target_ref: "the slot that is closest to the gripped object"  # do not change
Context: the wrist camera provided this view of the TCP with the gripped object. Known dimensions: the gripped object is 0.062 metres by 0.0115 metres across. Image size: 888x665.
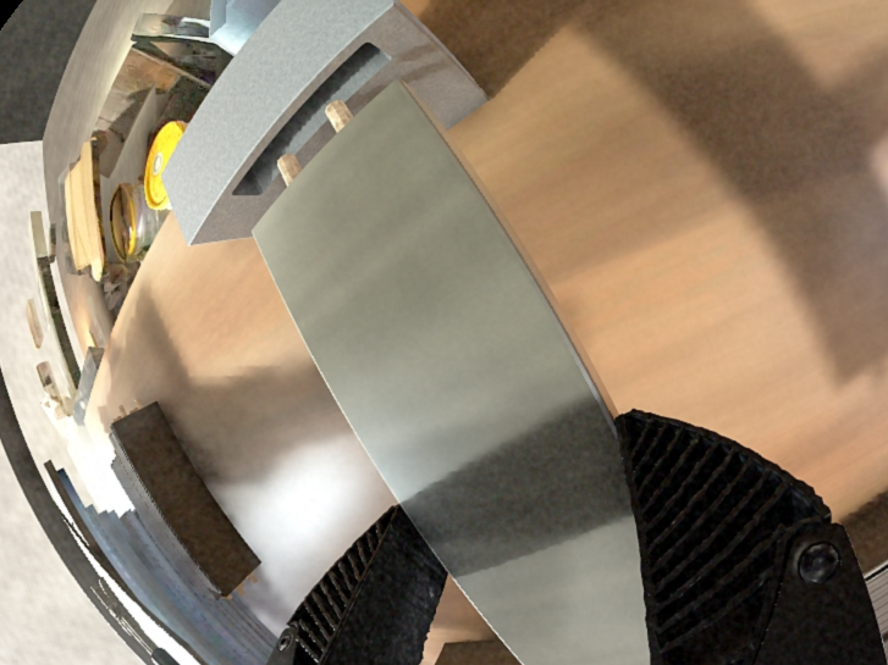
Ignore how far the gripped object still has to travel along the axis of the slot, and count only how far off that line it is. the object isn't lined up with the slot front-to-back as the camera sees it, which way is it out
forward, toward the camera
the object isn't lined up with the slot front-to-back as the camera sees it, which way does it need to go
back, away from the camera
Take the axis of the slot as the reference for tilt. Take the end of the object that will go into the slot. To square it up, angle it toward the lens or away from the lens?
Toward the lens
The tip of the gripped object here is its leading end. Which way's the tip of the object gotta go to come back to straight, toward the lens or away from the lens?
Toward
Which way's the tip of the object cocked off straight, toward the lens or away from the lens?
Away
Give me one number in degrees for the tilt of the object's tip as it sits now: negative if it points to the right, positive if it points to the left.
-2°
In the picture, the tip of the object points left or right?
right
